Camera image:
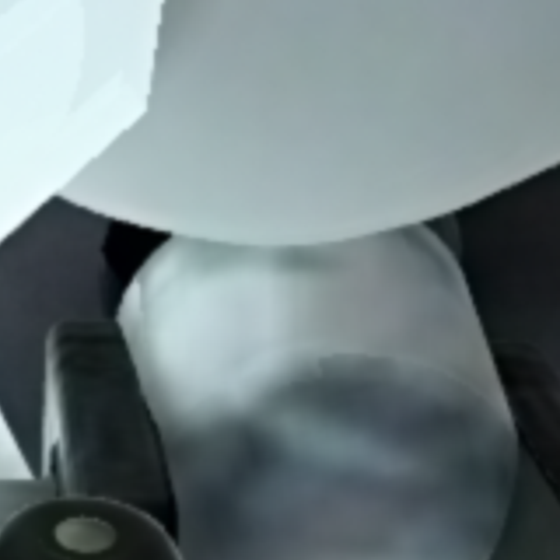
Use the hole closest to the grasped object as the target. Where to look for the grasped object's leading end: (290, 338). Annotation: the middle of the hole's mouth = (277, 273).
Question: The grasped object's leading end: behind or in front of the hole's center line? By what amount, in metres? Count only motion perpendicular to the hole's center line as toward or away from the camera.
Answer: in front, 0.0019 m
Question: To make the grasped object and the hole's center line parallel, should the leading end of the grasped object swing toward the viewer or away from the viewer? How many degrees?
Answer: away, 1°
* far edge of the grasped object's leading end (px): (318, 465)
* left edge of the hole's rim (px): (102, 313)
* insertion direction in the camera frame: [0.03, -0.62, 0.78]
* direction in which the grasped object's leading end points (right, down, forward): [0.02, -0.64, 0.77]
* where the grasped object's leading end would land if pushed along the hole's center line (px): (272, 257)
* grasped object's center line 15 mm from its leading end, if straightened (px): (314, 448)
